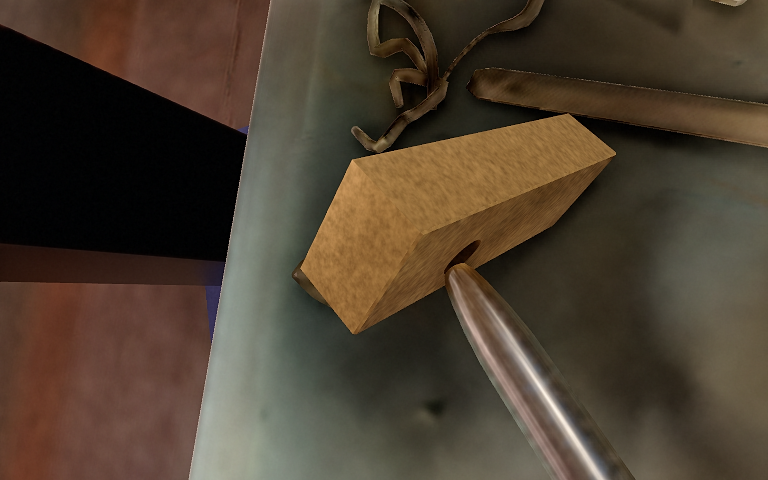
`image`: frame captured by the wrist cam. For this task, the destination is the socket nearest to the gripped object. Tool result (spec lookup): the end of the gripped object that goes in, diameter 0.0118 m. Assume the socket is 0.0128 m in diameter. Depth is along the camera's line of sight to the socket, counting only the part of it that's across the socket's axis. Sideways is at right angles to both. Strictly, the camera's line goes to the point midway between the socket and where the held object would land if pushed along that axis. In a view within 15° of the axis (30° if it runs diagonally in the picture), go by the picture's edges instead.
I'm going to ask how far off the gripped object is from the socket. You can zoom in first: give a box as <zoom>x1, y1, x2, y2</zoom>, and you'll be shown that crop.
<zoom>370, 200, 590, 420</zoom>
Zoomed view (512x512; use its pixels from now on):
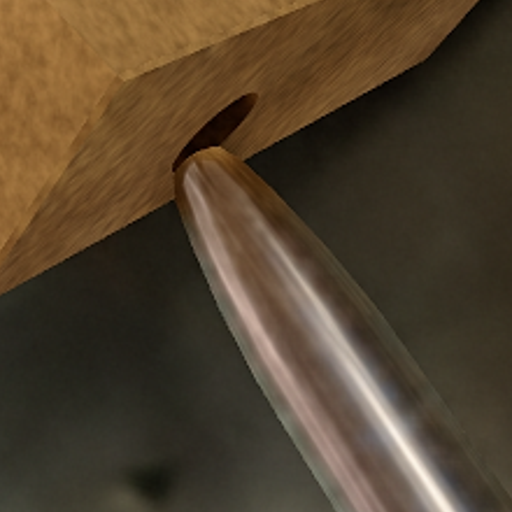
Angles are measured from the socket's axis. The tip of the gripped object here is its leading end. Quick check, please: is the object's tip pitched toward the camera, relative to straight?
No
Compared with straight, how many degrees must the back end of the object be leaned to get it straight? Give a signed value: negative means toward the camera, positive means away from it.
+11°
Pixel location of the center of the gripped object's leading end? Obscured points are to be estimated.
[195, 161]
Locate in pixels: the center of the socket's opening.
[215, 132]
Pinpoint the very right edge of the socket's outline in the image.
[257, 93]
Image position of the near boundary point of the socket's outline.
[206, 122]
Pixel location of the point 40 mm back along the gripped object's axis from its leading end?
[406, 485]
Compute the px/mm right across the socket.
9.0
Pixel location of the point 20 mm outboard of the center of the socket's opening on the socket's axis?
[343, 267]
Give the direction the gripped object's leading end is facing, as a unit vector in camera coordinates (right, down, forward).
[-0.44, -0.75, 0.50]
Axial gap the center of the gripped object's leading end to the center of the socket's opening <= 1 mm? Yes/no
Yes
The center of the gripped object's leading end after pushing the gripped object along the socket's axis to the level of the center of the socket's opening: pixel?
[192, 157]
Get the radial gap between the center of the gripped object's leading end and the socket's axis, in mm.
3.9 mm
